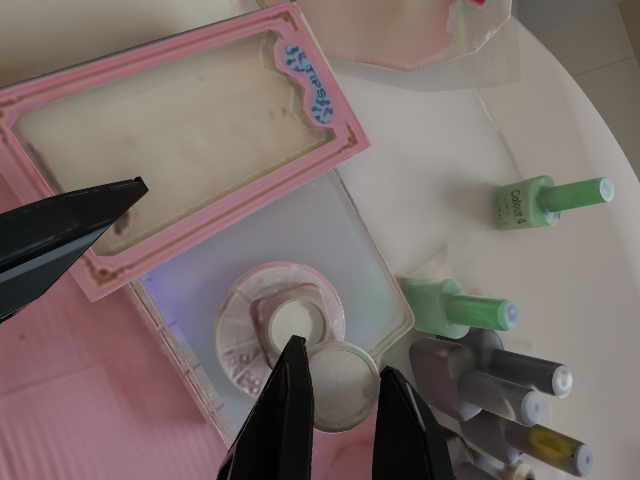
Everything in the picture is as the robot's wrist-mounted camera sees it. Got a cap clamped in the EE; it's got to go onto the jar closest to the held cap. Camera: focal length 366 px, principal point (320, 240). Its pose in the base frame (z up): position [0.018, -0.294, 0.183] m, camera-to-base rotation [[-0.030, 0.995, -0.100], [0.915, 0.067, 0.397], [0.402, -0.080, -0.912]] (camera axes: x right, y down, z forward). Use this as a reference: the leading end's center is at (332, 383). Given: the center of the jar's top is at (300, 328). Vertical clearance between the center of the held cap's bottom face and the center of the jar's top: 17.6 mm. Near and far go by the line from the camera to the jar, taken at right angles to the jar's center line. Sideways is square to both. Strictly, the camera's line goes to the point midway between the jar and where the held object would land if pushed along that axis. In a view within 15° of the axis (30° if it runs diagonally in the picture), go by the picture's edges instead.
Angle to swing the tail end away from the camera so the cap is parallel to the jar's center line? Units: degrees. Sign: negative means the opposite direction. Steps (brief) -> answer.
Leading end at (332, 383)
10 mm back along its center line: (341, 392)
If it were straight, that would be at (346, 391)
The difference has a component of 3.2 px towards the camera
At about 2.67 px/mm, that's 3.2 / 2.67 = 1.2 mm
Its tail end leans asin(1.2 / 10) = 7° that way, so its leading end points away from the camera
Answer: +7

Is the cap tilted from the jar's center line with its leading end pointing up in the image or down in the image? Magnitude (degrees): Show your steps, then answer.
Leading end at (332, 383)
10 mm back along its center line: (341, 392)
If it were straight, that would be at (346, 391)
The difference has a component of 2.5 px down in the image
At about 3.23 px/mm, that's 2.5 / 3.23 = 0.8 mm
Its tail end leans asin(0.8 / 10) = 5° that way, so its leading end points up in the image
Answer: 5 degrees up

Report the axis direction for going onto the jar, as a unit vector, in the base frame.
[0.00, 0.00, -1.00]

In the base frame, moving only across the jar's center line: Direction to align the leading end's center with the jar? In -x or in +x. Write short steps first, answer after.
Move down in the image ≈ -12.1 mm, along [0.89, -0.46, 0.00]
Move away from the camera ≈ -13.3 mm, along [0.46, 0.89, 0.00]
x: -12.1 × 0.89 + -13.3 × 0.46 = -16.9 mm
Answer: -x

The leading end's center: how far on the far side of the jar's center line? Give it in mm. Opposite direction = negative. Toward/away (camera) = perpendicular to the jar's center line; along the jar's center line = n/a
+13.3

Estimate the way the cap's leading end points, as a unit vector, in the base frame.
[-0.01, 0.14, -0.99]

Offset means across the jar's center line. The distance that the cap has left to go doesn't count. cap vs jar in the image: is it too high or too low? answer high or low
low

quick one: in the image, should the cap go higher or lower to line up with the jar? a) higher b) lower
a

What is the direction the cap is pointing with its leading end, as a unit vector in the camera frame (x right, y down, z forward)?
[-0.27, 0.08, 0.96]

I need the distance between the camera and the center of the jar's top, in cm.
14.9 cm

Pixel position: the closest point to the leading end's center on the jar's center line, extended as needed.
(317, 335)

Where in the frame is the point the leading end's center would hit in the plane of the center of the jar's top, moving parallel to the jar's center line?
(313, 370)
